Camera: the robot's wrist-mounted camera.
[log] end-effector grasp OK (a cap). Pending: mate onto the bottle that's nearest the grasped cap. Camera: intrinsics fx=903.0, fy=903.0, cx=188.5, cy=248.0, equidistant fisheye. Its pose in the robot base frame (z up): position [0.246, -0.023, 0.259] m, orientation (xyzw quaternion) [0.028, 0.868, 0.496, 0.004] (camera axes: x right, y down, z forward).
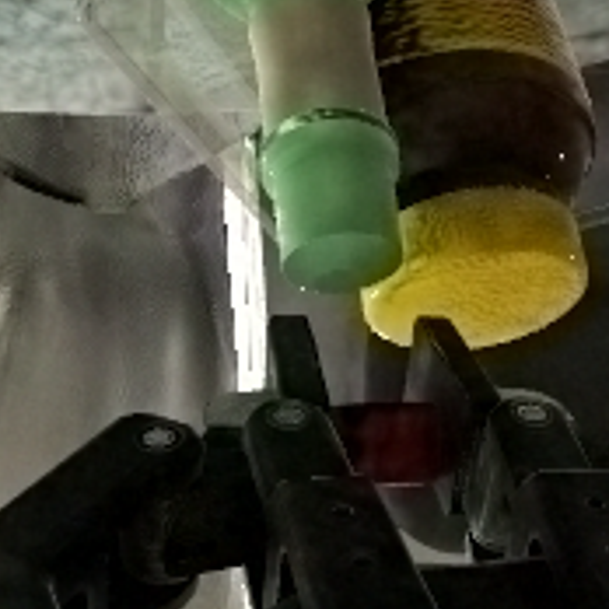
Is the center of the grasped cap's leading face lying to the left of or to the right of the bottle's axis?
right
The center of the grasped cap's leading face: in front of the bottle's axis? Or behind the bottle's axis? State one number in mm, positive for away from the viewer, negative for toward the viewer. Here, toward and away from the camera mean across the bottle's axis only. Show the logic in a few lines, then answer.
Leading end at (370, 409), bottle at (343, 264)
Gap along the axis ≈ 23.5 mm
Pushed straight on, it lands at (356, 289)
Its miss has a component of 26.3 px away from the viewer
Scale that way ≈ 2.62 px/mm
Offset = 26.3 / 2.62 = 10.0 mm
So: 10.0
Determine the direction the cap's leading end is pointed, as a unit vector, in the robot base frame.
[-0.03, -0.25, -0.97]
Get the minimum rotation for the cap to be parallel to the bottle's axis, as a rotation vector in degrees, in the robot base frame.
[15, -2, 0]
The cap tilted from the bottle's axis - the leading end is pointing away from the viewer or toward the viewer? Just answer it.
toward
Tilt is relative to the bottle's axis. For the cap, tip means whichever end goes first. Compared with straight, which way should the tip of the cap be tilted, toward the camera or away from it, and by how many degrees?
Away from the camera, 14°
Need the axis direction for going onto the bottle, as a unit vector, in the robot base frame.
[0.00, 0.00, -1.00]
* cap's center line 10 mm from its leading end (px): (372, 467)
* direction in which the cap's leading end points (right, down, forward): [0.00, -0.96, 0.27]
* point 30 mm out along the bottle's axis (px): (361, 428)
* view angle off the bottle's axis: 61°
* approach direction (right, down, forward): [-0.02, -0.86, 0.51]
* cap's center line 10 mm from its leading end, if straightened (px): (376, 464)
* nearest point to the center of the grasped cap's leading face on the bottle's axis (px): (357, 390)
